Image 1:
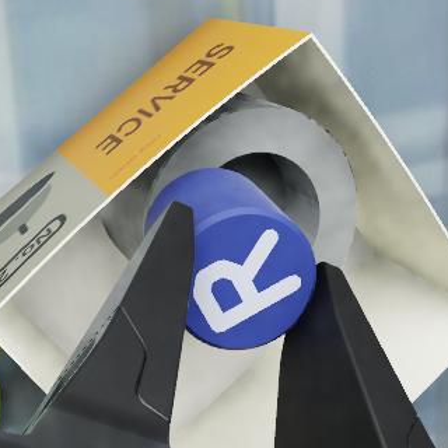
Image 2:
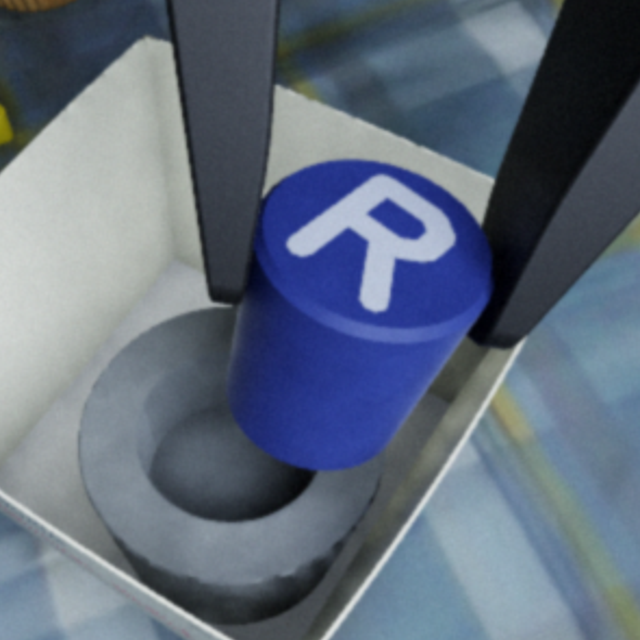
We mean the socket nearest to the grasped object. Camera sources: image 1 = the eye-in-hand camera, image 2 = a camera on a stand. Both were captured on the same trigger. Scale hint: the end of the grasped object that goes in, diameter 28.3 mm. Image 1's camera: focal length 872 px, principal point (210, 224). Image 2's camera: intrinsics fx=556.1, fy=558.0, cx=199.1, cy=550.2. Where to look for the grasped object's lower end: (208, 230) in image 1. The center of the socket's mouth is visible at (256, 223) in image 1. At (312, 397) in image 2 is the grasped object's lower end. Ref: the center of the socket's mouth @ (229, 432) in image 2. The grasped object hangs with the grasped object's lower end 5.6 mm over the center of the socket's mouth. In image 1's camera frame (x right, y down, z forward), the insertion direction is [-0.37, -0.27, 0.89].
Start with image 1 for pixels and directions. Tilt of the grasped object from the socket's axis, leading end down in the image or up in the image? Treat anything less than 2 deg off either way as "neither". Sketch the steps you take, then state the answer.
Leading end at (208, 230)
20 mm back along its center line: (231, 265)
If it were straight, that would be at (246, 259)
The difference has a component of 4.7 px down in the image
At about 4.97 px/mm, that's 4.7 / 4.97 = 0.9 mm
Its tail end leans asin(0.9 / 20) = 3° that way, so its leading end points up in the image
Answer: up

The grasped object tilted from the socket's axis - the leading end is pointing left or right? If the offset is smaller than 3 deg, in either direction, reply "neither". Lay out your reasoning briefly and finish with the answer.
Leading end at (208, 230)
20 mm back along its center line: (231, 265)
If it were straight, that would be at (246, 259)
The difference has a component of 14.8 px left
At about 4.86 px/mm, that's 14.8 / 4.86 = 3.0 mm
Its tail end leans asin(3.0 / 20) = 9° that way, so its leading end points right
Answer: right
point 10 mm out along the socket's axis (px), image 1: (275, 235)
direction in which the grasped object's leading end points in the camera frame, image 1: [-0.22, -0.32, 0.92]
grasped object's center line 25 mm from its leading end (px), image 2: (367, 265)
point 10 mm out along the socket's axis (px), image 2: (229, 401)
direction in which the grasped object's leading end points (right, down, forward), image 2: [-0.07, 0.37, 0.93]
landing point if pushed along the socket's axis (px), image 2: (307, 415)
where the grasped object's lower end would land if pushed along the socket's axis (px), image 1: (199, 223)
